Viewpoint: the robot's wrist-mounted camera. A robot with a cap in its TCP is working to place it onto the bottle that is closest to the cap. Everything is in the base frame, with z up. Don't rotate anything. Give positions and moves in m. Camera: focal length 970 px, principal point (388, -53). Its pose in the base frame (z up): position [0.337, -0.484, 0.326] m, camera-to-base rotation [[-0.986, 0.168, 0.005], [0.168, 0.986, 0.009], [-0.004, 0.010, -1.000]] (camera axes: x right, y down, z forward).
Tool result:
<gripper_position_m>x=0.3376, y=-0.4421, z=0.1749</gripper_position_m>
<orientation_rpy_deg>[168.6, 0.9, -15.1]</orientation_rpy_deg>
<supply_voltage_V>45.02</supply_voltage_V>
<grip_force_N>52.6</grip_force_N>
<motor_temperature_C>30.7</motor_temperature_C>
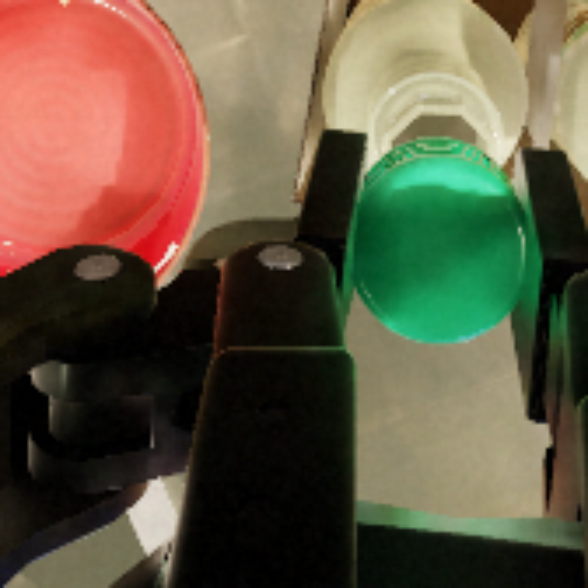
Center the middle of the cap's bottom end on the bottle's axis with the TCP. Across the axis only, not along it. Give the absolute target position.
x=0.3354, y=-0.4477, z=0.1749
